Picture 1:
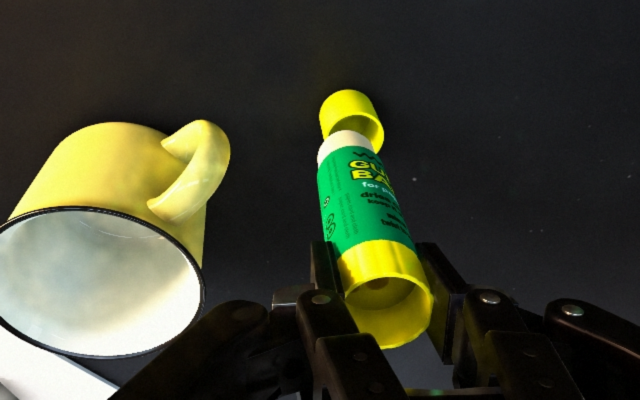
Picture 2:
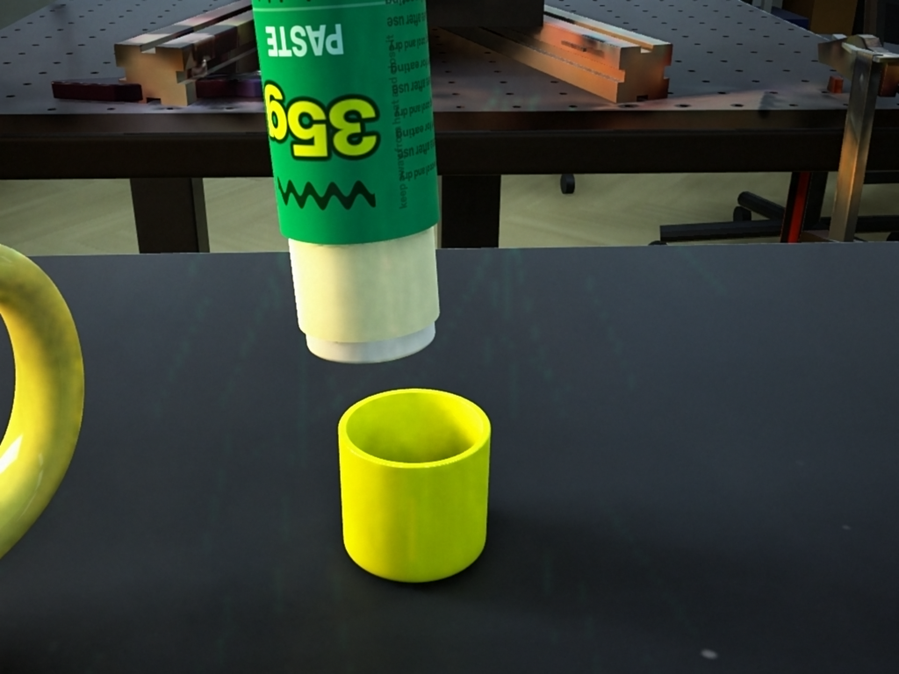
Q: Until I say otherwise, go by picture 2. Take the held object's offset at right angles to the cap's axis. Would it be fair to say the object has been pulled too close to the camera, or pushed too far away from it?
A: pushed

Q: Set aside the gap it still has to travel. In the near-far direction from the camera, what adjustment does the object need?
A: Move it nearer the camera.

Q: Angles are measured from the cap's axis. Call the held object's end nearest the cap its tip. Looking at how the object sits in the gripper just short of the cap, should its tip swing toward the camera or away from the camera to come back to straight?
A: Its tip should swing 6° away from the camera.

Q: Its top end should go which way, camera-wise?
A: Toward the camera.

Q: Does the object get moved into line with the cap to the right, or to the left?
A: right

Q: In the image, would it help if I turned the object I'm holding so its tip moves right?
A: No

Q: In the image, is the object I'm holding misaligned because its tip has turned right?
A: Yes
